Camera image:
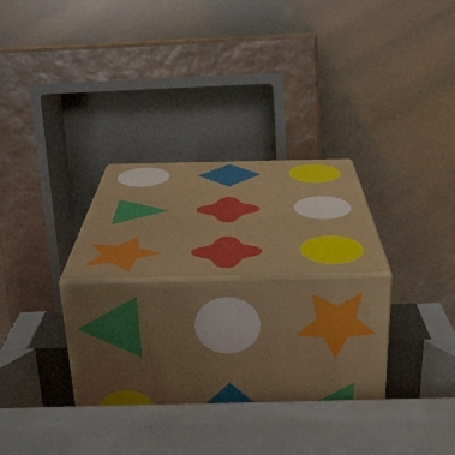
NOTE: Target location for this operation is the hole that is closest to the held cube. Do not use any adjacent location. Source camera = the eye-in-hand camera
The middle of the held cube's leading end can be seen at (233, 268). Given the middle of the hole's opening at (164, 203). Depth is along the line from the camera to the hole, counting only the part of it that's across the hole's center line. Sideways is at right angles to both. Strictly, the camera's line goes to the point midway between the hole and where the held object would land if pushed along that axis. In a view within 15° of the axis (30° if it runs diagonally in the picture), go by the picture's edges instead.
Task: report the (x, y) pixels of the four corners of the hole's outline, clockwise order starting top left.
(39, 94), (273, 83), (282, 306), (65, 314)
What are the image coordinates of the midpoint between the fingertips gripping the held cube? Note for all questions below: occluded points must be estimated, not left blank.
(232, 335)
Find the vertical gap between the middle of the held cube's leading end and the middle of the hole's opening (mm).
14.3 mm
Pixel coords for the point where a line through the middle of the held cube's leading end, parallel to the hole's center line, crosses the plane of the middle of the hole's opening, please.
(236, 252)
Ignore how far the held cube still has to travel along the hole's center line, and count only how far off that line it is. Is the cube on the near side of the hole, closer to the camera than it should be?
No
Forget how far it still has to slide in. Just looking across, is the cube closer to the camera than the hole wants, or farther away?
farther away
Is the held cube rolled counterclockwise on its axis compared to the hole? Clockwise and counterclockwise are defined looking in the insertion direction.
No
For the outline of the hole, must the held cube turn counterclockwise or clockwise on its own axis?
Counterclockwise
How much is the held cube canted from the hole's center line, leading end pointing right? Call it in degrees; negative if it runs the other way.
-7
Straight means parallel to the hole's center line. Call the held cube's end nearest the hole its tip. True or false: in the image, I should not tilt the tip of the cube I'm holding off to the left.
True
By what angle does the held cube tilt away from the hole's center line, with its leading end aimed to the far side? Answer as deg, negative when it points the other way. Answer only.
-9
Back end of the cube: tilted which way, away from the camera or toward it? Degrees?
Away from the camera, 9°
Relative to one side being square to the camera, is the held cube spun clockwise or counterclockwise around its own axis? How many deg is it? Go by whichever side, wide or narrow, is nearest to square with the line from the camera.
Counterclockwise, 2°
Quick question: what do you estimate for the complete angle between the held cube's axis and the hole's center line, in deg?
11°
